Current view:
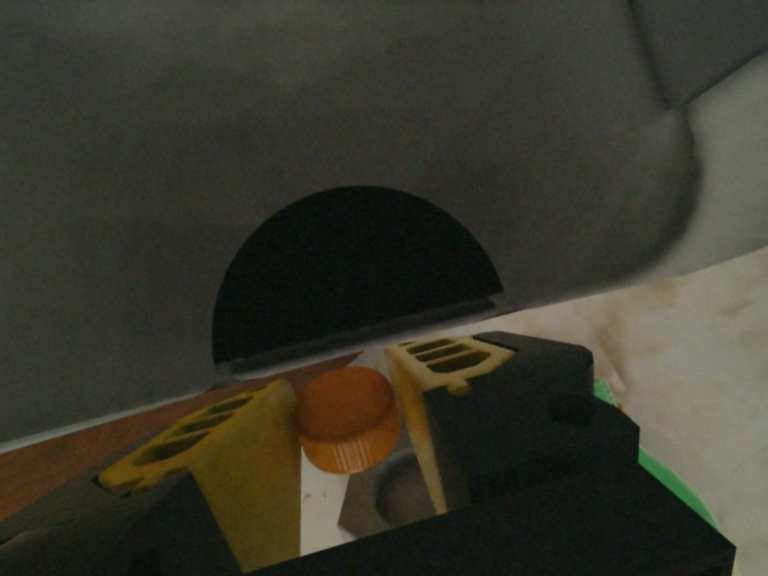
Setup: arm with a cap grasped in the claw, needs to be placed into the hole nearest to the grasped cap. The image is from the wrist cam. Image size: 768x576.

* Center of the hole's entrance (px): (415, 483)
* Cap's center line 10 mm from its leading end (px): (344, 405)
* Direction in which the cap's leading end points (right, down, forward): [0.18, 0.87, 0.46]
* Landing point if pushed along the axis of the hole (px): (374, 500)
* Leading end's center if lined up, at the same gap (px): (398, 411)

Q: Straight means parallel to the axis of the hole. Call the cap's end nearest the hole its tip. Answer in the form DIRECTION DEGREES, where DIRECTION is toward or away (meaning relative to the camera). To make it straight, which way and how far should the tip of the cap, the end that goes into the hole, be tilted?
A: toward 3

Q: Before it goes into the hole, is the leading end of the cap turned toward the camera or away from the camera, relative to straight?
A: away

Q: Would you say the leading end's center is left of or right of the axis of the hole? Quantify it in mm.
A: Left, 15.0 mm

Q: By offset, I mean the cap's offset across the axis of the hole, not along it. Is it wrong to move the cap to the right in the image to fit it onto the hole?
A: No
